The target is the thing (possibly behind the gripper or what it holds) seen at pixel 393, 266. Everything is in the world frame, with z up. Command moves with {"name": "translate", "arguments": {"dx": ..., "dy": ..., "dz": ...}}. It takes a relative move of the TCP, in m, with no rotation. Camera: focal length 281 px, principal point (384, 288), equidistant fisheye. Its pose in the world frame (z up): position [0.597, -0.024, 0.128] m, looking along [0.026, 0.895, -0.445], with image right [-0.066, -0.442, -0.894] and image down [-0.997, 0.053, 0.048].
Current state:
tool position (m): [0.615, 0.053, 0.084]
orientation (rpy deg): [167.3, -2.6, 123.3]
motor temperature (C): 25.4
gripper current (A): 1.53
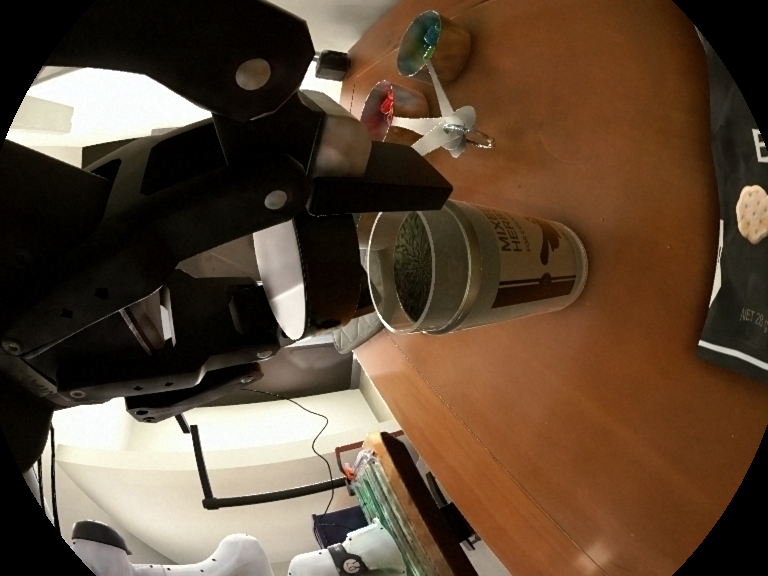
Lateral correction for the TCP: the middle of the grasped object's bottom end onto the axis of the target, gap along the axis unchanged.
{"name": "translate", "arguments": {"dx": -0.005, "dy": -0.002, "dz": 0.000}}
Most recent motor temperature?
25.4 C
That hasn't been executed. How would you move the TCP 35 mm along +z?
{"name": "translate", "arguments": {"dx": 0.000, "dy": 0.000, "dz": 0.035}}
